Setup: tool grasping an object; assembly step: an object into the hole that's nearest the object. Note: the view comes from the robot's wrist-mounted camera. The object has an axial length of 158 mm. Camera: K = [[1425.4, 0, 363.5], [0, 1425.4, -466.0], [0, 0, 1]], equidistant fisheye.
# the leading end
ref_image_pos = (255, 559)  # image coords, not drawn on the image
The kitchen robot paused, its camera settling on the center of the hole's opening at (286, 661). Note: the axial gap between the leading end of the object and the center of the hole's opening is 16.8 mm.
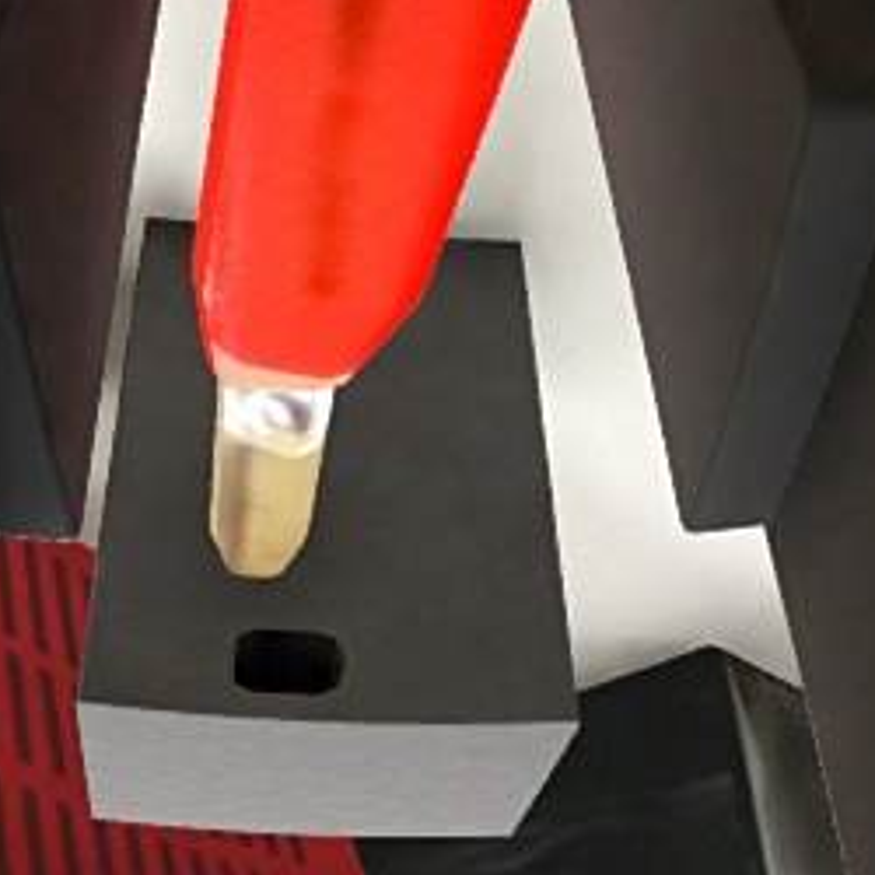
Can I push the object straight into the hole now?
No. Swing the object's back end 5° further from the camera, pivoting on its leading end. Move the object 4.5 mm to the right and 3.7 mm nearer to the camera. Then guide it straight in.
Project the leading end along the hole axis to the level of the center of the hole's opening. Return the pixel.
(248, 627)
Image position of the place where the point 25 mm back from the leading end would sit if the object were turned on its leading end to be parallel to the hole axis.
(268, 429)
